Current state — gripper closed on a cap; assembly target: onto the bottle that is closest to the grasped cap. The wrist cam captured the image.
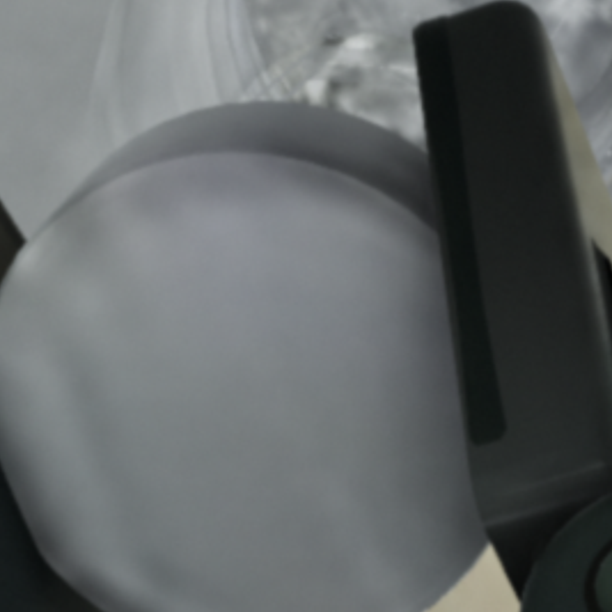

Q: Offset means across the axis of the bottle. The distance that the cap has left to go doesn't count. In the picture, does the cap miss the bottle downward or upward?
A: It misses downward in the picture.
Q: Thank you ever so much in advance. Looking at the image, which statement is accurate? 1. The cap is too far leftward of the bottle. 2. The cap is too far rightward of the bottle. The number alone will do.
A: 1
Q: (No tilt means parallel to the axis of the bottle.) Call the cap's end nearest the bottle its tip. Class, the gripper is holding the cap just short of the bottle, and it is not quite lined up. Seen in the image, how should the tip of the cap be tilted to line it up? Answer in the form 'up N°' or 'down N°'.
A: down 3°
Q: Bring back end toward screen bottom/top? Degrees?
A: Toward screen top, 3°
